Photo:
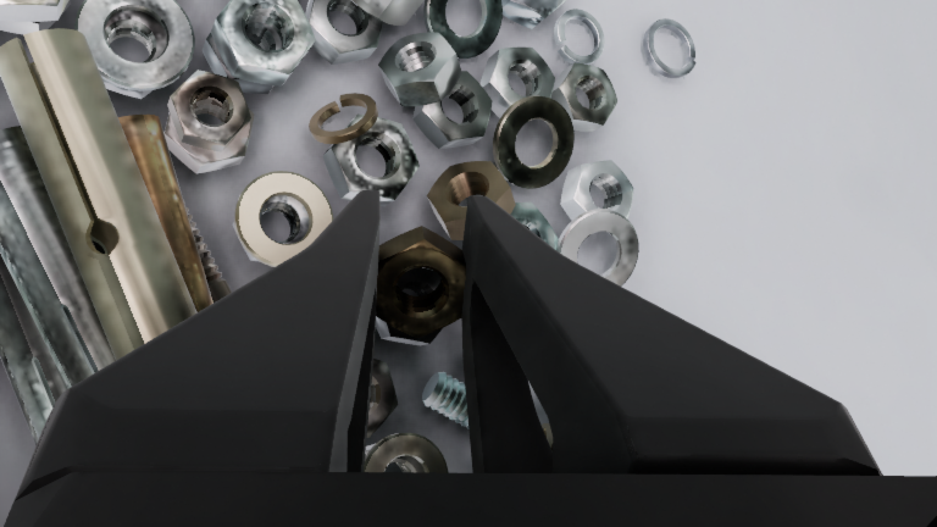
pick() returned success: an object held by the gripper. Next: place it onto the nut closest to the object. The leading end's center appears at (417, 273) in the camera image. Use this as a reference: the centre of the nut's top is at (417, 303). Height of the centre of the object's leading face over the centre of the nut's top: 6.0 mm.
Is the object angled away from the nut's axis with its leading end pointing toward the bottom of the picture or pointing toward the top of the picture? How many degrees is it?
up, 25°
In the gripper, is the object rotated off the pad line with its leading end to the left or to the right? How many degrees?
left, 1°
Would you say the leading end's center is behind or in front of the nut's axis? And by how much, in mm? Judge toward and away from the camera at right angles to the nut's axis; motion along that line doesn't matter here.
in front, 0.6 mm
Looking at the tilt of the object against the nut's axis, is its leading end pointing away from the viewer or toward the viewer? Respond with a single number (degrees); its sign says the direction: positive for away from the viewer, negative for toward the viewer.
+28
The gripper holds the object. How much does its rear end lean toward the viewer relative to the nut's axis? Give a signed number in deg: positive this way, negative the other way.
+28
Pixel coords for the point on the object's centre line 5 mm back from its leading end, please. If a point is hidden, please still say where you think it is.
(419, 285)
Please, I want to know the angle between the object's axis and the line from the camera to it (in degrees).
24°
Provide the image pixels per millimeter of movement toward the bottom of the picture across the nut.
5.9
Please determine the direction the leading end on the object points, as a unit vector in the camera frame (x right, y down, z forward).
[-0.11, -0.39, 0.91]
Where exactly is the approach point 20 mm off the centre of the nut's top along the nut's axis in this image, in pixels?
(466, 288)
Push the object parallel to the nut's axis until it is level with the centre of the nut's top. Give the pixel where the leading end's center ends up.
(404, 278)
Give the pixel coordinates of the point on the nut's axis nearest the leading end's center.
(430, 299)
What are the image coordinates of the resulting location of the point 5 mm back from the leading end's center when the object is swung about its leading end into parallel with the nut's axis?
(429, 268)
